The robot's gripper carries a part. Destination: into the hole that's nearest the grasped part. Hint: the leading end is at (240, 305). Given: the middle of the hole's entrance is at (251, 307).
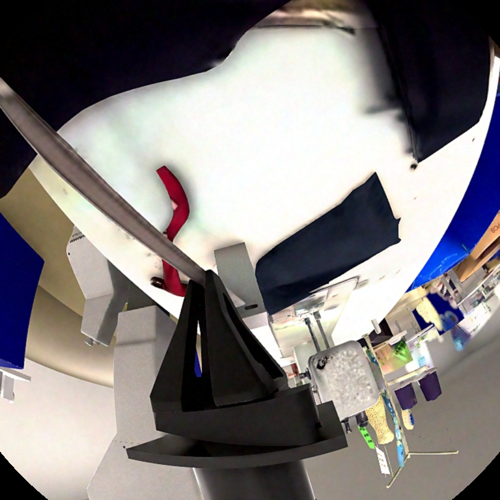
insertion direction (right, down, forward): [0.13, 0.63, 0.77]
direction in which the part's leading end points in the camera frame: [0.28, 0.45, 0.85]
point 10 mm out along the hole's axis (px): (249, 302)
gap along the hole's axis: 12.0 mm
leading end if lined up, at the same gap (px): (249, 301)
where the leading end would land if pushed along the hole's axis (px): (242, 310)

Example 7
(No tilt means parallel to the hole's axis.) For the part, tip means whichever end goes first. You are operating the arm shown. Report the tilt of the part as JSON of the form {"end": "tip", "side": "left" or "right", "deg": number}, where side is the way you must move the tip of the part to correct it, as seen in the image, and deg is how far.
{"end": "tip", "side": "left", "deg": 12}

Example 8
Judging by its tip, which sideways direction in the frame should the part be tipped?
Left

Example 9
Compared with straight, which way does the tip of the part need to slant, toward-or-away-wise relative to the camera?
Toward the camera

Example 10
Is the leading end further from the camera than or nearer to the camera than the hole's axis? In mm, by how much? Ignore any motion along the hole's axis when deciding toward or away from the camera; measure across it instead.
0.5 mm nearer
